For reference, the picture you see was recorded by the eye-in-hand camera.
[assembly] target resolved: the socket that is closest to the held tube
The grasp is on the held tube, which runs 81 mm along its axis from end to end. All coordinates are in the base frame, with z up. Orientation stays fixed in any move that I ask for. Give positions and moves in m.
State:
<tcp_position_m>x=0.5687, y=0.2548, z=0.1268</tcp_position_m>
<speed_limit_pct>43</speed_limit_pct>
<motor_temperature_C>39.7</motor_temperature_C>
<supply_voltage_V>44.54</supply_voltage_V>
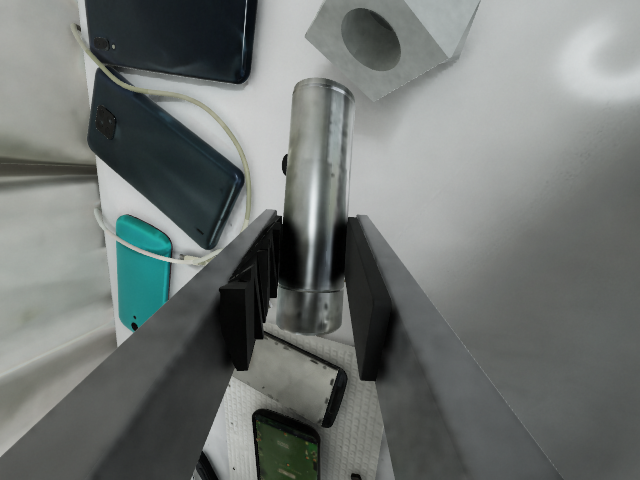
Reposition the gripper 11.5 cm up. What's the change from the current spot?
x=0.0000, y=0.0000, z=0.1150

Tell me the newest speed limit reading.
43%
